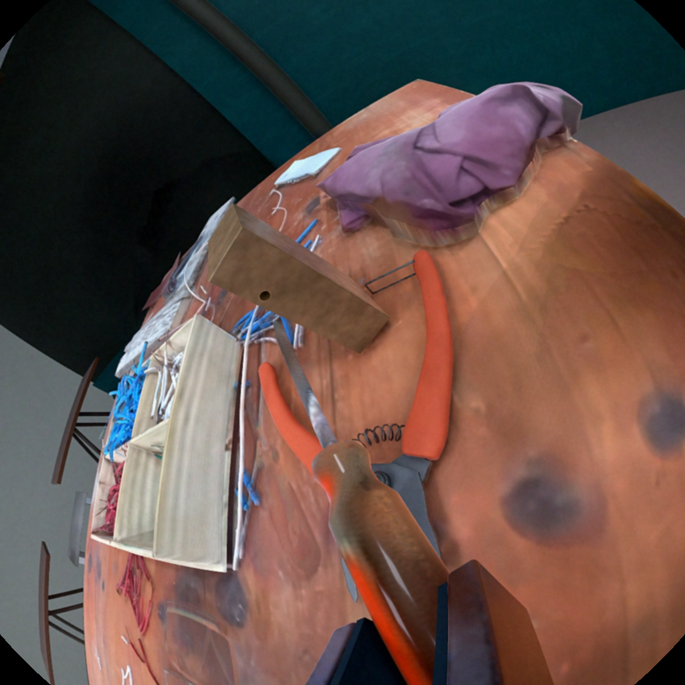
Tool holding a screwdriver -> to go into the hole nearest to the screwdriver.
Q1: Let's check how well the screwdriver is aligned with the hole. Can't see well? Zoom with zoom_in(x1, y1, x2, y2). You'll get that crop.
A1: zoom_in(230, 270, 340, 380)
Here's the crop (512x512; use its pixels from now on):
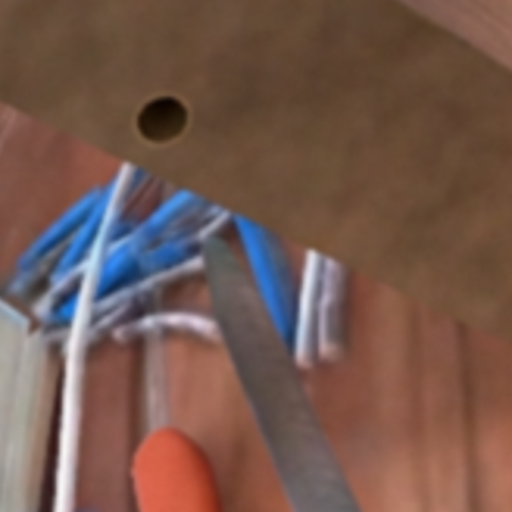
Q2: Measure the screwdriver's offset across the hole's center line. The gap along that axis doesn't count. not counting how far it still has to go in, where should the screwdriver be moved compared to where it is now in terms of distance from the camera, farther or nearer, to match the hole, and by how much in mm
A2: nearer, 1.7 mm
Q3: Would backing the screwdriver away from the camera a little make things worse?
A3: Yes
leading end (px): [214, 248]
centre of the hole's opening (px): [162, 120]
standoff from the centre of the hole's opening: 22.4 mm
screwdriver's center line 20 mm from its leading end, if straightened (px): [269, 382]
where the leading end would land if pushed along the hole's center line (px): [168, 133]
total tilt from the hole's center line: 1 degree
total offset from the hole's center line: 1.7 mm
